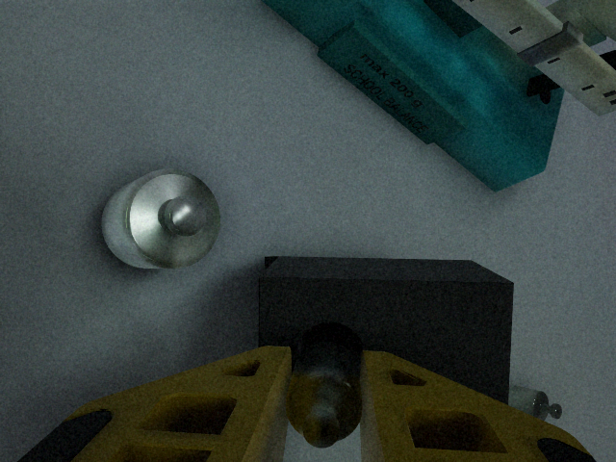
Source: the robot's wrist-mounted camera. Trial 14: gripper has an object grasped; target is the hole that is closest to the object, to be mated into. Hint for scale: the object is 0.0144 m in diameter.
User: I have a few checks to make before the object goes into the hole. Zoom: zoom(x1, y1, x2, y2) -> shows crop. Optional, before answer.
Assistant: zoom(230, 262, 430, 462)
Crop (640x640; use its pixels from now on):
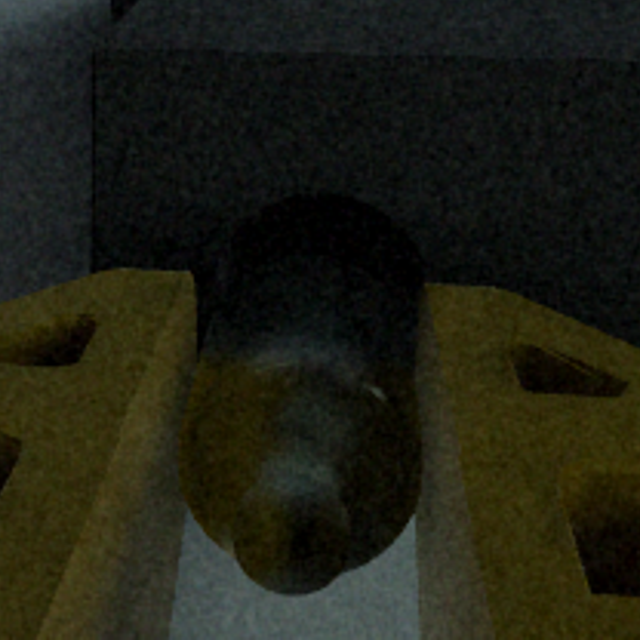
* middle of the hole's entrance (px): (321, 300)
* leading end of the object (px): (312, 352)
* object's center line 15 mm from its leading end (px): (298, 470)
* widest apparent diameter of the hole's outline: 219 px
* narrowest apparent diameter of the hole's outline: 210 px
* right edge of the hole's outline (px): (431, 311)
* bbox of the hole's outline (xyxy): [213, 193, 430, 405]
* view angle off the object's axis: 26°
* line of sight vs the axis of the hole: 19°
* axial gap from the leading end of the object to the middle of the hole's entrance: 3.1 mm
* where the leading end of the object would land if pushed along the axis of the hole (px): (313, 335)
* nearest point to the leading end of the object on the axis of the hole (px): (320, 315)
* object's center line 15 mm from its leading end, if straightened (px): (303, 450)
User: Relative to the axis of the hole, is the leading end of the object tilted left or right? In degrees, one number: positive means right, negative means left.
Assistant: 1
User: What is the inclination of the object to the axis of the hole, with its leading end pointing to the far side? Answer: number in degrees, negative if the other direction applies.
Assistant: -5
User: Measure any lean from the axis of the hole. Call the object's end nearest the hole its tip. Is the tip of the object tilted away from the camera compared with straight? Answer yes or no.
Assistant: no
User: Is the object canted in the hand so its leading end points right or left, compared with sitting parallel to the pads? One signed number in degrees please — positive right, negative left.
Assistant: 1
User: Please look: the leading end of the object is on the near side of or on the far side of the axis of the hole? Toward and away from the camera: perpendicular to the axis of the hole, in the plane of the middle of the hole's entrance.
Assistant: far side
